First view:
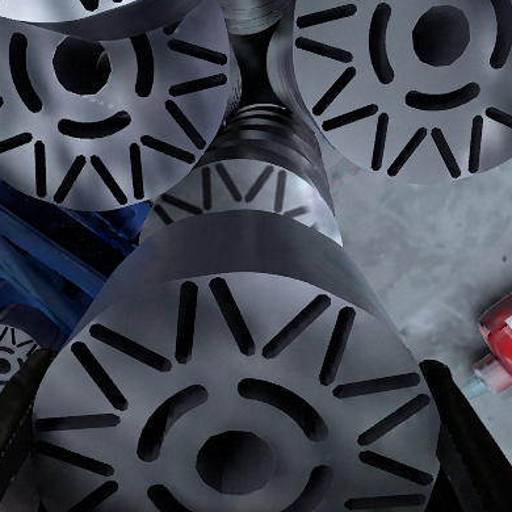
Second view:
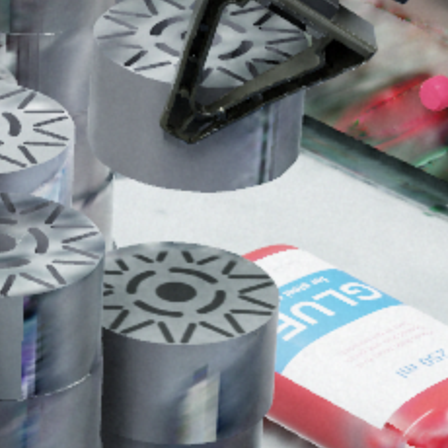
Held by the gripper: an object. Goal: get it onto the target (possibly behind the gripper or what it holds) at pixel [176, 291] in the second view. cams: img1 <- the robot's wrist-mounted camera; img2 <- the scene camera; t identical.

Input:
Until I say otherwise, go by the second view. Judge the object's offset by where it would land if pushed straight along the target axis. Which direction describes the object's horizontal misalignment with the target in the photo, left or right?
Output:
Right
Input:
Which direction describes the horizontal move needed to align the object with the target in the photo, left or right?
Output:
Left
